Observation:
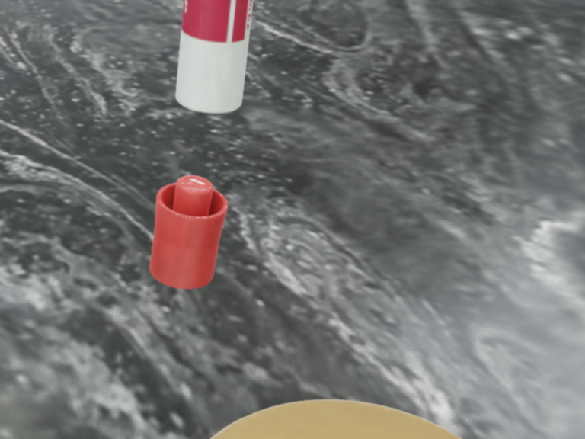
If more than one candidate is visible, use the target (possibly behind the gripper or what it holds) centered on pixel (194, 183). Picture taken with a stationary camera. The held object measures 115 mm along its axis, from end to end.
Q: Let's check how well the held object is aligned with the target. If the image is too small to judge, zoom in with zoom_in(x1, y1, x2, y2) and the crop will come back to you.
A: zoom_in(50, 0, 310, 260)
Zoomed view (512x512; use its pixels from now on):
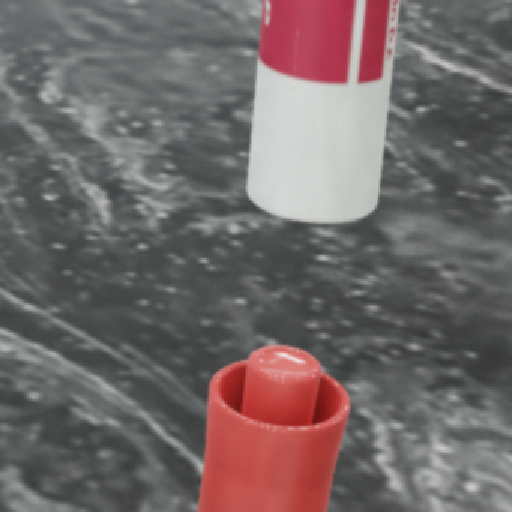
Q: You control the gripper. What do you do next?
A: Swing the held object's upper end 3° right and 6° towards the camera, pivoting on its bottom. Shift the held object 3.6 mm towards the camera. Then guide it straight on.
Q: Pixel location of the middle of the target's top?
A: (285, 362)
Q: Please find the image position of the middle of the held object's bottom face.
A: (311, 200)
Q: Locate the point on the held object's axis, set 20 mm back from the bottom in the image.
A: (326, 53)
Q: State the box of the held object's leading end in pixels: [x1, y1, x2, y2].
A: [246, 176, 377, 225]
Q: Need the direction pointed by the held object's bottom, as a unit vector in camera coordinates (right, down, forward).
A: [-0.11, 0.90, 0.41]
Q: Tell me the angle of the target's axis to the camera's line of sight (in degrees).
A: 61°
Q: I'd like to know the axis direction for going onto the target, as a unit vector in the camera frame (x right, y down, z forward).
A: [-0.16, 0.85, 0.50]
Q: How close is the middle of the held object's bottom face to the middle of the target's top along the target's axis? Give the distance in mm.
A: 22.1 mm
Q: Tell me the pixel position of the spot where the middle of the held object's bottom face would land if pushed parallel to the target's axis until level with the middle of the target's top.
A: (288, 349)
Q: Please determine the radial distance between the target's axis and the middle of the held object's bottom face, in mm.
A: 3.6 mm
